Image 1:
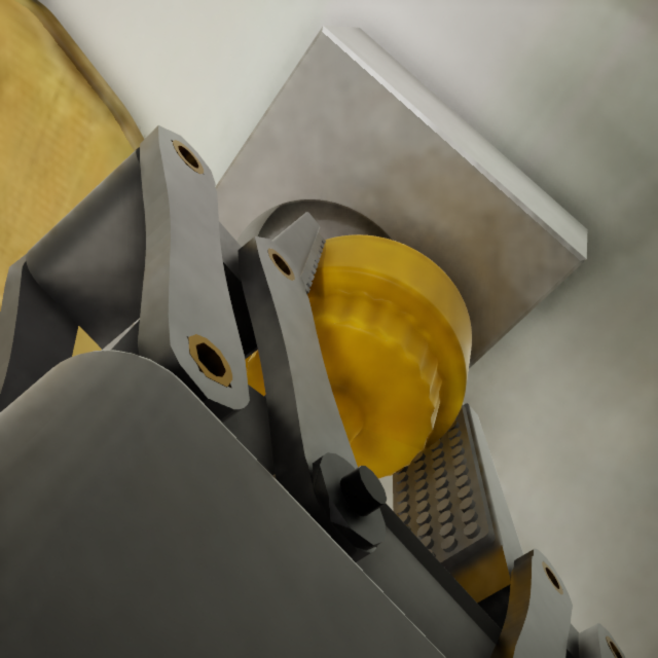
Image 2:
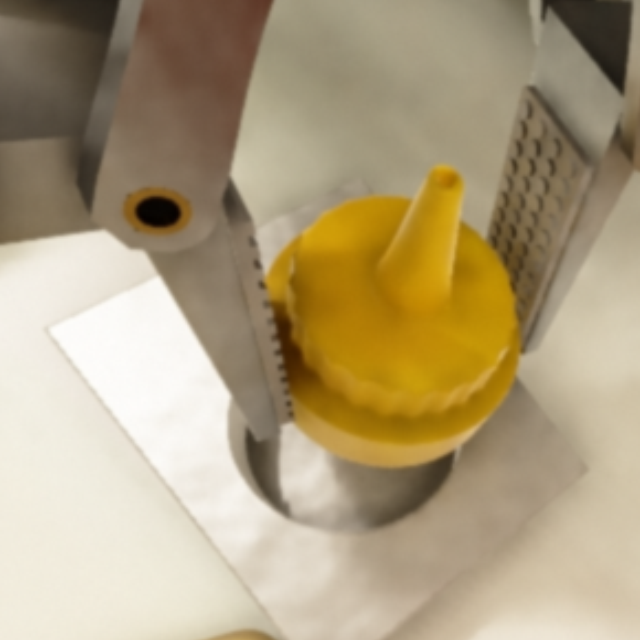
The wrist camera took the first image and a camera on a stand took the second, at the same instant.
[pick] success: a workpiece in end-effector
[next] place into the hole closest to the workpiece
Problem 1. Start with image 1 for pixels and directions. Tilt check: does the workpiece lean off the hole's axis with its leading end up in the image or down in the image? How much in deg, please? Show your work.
Leading end at (365, 333)
30 mm back along its center line: (339, 397)
If it were straight, that would be at (326, 382)
The difference has a component of 13.8 px down in the image
At about 4.09 px/mm, that's 13.8 / 4.09 = 3.4 mm
Its tail end leans asin(3.4 / 30) = 7° that way, so its leading end points up in the image
So: 7° up
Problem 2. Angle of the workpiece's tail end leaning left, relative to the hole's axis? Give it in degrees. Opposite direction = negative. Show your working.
Leading end at (365, 333)
30 mm back along its center line: (339, 397)
If it were straight, that would be at (326, 382)
The difference has a component of 13.0 px right
At about 4.38 px/mm, that's 13.0 / 4.38 = 3.0 mm
Its tail end leans asin(3.0 / 30) = 6° that way, so its leading end points left
So: -6
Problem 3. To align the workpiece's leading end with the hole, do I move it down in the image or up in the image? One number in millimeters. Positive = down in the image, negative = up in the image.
-4.8
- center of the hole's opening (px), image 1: (317, 300)
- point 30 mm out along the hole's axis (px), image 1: (272, 342)
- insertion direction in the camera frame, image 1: [0.33, -0.36, 0.88]
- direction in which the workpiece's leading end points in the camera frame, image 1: [0.23, -0.47, 0.85]
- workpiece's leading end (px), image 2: (389, 360)
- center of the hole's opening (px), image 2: (351, 419)
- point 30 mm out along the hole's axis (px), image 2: (340, 381)
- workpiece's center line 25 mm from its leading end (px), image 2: (405, 311)
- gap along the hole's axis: 6.4 mm
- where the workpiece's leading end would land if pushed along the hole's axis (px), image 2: (389, 369)
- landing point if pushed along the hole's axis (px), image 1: (371, 324)
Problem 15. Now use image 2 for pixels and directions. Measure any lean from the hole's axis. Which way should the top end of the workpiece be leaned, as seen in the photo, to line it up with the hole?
Left
